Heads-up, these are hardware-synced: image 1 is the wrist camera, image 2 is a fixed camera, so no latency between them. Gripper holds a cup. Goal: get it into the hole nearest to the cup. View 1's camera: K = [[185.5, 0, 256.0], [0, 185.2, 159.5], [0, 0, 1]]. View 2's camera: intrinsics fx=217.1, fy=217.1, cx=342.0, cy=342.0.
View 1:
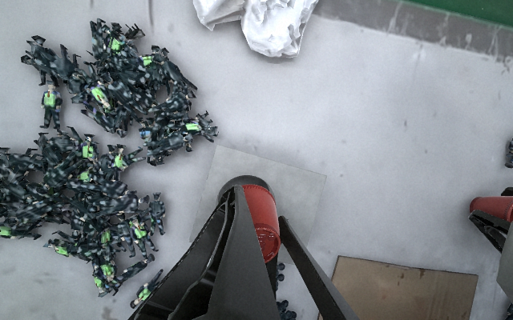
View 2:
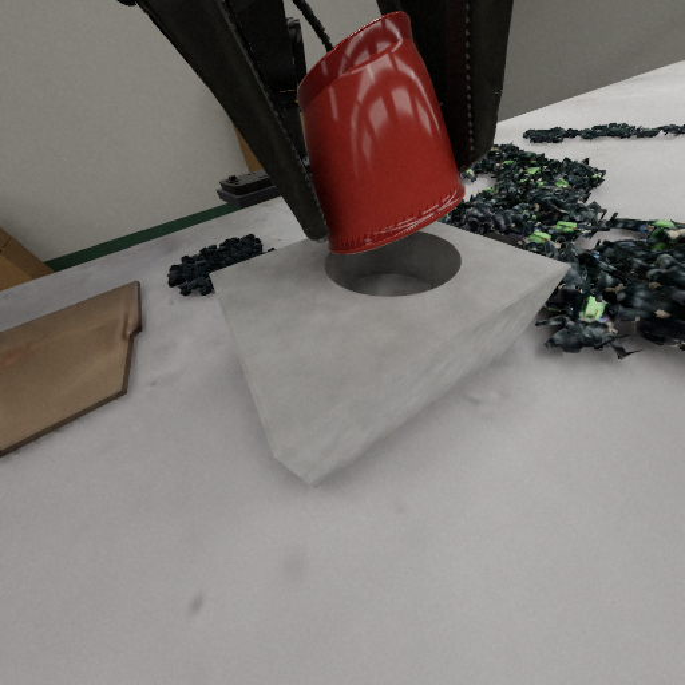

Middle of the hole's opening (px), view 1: [246, 204]
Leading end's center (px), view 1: [247, 210]
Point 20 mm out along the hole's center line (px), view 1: [248, 214]
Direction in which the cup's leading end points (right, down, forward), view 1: [-0.21, -0.34, 0.92]
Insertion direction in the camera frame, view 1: [-0.12, -0.03, 0.99]
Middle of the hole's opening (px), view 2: [389, 256]
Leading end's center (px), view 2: [389, 221]
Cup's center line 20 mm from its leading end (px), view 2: [366, 134]
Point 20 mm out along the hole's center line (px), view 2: [393, 182]
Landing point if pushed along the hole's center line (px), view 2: [387, 255]
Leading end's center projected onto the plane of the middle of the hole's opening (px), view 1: [245, 206]
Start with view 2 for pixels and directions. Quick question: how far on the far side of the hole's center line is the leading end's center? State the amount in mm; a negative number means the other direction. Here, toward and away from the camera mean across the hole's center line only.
+1
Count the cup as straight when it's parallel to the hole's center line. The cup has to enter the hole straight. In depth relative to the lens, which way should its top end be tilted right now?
Toward the lens
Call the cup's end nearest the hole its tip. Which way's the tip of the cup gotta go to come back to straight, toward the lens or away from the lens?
Away
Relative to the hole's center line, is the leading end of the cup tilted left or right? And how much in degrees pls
18° right
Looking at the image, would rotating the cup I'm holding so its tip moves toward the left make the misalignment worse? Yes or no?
No
